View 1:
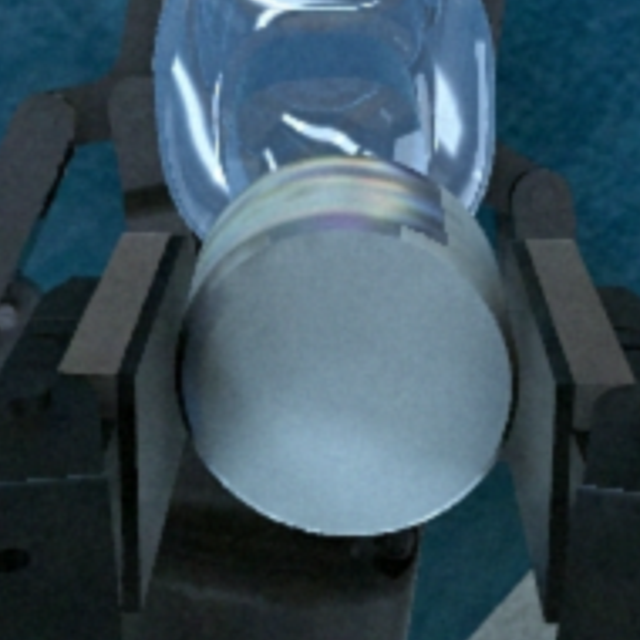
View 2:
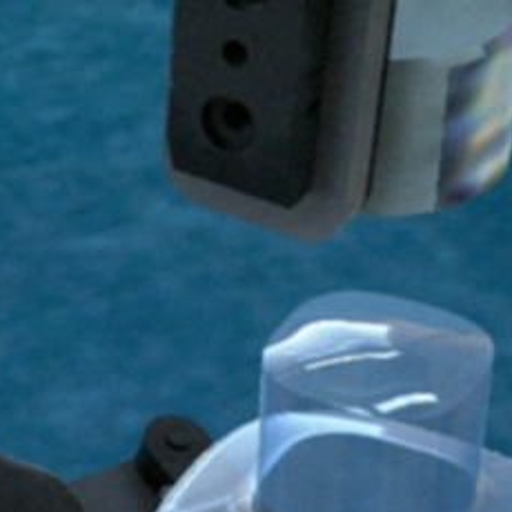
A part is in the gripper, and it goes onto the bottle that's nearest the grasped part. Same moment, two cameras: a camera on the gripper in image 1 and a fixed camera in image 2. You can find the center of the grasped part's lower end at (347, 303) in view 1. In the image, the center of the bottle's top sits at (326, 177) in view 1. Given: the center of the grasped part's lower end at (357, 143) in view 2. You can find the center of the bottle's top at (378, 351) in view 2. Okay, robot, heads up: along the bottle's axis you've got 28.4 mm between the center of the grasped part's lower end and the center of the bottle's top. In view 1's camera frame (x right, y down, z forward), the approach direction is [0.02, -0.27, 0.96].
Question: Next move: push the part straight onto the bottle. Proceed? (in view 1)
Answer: Not yet. Shift the part 2 mm left and 4 mm toward the camera. Then slide it straight on.

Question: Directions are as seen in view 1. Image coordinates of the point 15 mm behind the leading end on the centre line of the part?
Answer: (347, 371)

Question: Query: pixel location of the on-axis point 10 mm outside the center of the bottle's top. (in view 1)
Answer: (327, 207)

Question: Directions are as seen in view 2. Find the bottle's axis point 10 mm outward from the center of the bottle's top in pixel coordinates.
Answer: (383, 281)

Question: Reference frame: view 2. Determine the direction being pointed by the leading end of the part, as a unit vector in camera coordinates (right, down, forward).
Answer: [-0.01, 0.80, 0.60]

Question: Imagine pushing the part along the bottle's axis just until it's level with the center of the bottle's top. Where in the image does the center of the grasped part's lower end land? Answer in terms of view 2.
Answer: (344, 350)

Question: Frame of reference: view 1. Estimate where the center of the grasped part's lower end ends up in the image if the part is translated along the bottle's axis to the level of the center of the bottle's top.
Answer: (342, 204)

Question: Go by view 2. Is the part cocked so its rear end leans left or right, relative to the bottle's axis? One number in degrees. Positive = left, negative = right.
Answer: 0
